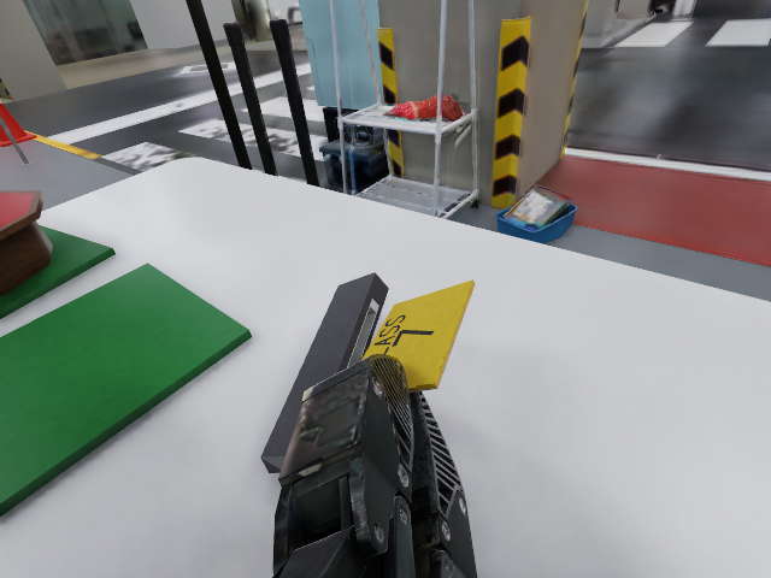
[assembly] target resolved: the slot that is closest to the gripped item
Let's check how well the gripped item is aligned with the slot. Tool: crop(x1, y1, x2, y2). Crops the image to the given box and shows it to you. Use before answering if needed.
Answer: crop(250, 210, 560, 520)
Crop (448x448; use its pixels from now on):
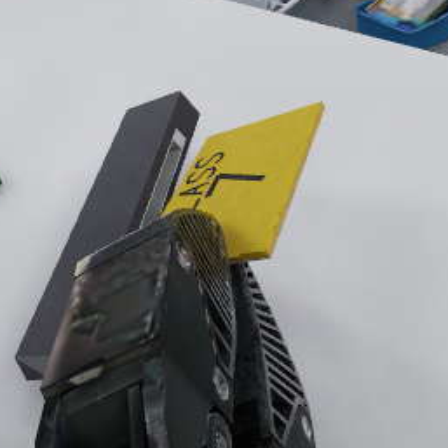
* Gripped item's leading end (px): [174, 199]
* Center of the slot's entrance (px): [149, 223]
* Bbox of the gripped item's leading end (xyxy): [126, 136, 211, 280]
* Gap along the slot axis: 10.6 mm
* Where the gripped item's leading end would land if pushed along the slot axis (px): [151, 204]
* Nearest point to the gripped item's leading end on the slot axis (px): [171, 218]

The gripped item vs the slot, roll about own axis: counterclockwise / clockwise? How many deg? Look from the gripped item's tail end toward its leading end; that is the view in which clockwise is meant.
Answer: Clockwise, 13°

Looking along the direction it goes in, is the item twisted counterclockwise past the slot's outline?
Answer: No.

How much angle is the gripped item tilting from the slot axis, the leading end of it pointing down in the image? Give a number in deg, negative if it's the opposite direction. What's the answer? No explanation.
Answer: +1

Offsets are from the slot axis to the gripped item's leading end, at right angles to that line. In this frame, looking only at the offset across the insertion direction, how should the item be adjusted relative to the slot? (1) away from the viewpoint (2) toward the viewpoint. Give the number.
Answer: 2

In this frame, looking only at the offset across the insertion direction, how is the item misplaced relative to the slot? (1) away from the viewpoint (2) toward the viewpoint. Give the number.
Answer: 1
